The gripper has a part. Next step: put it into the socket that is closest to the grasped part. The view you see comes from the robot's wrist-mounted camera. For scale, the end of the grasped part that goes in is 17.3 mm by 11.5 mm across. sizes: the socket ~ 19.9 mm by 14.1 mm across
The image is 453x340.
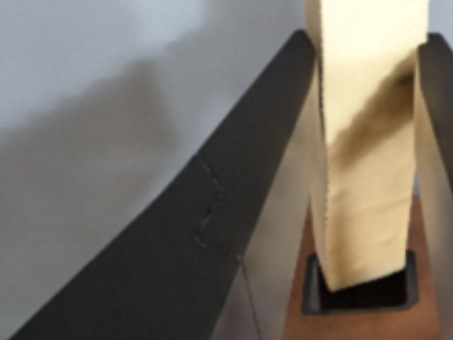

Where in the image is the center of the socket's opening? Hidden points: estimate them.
(360, 281)
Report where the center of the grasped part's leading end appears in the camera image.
(359, 261)
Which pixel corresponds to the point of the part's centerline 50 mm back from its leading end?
(357, 80)
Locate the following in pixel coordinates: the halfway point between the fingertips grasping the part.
(370, 45)
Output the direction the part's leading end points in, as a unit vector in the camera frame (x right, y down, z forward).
[-0.03, 0.71, 0.70]
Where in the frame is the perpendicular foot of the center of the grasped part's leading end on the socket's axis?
(359, 264)
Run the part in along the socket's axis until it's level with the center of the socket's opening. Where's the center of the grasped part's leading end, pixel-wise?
(360, 278)
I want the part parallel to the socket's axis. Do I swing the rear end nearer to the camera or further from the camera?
Further
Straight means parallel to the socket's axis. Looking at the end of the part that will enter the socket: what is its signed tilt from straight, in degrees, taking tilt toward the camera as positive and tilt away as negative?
-9°
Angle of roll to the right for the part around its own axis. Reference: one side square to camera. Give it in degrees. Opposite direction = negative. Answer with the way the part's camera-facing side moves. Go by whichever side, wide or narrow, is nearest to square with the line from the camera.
19
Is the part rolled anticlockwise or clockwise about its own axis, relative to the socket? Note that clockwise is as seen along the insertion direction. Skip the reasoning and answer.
Anticlockwise
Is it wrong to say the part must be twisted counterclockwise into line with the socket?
Yes
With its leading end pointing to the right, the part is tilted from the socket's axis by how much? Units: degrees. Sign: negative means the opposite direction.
-1
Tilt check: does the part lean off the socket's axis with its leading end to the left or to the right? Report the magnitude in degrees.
Left, 1°
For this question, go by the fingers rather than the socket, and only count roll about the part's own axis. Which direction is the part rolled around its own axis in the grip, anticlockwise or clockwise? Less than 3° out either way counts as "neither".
Anticlockwise
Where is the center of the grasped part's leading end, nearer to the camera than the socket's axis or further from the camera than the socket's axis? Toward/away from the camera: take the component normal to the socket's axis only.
Further
